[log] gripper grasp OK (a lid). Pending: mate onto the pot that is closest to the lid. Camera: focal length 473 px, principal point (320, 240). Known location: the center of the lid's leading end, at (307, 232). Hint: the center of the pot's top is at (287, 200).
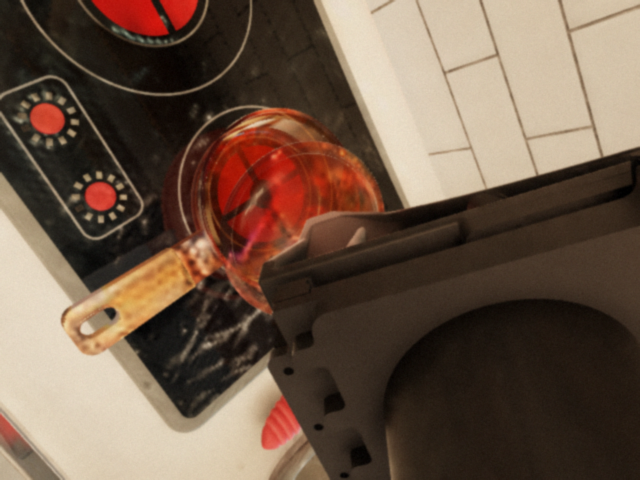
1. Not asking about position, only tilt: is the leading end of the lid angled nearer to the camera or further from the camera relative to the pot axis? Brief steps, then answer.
Leading end at (307, 232)
10 mm back along its center line: (317, 237)
If it were straight, that would be at (319, 232)
The difference has a component of 2.2 px nearer to the camera
At about 1.85 px/mm, that's 2.2 / 1.85 = 1.2 mm
Its back end leans asin(1.2 / 10) = 7° that way, so its leading end points further from the camera
Answer: further
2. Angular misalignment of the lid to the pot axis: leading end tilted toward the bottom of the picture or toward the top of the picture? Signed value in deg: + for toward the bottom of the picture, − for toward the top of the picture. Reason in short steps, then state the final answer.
Leading end at (307, 232)
10 mm back along its center line: (317, 237)
If it were straight, that would be at (319, 232)
The difference has a component of 5.1 px toward the bottom of the picture
At about 2.24 px/mm, that's 5.1 / 2.24 = 2.3 mm
Its back end leans asin(2.3 / 10) = 13° that way, so its leading end points toward the top of the picture
Answer: -13
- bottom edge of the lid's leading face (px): (301, 315)
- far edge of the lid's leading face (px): (381, 230)
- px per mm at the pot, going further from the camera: 1.8
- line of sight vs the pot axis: 31°
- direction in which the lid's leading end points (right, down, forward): [-0.46, -0.26, 0.85]
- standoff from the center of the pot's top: 14.4 mm
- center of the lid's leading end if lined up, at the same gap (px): (303, 199)
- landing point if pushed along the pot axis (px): (291, 232)
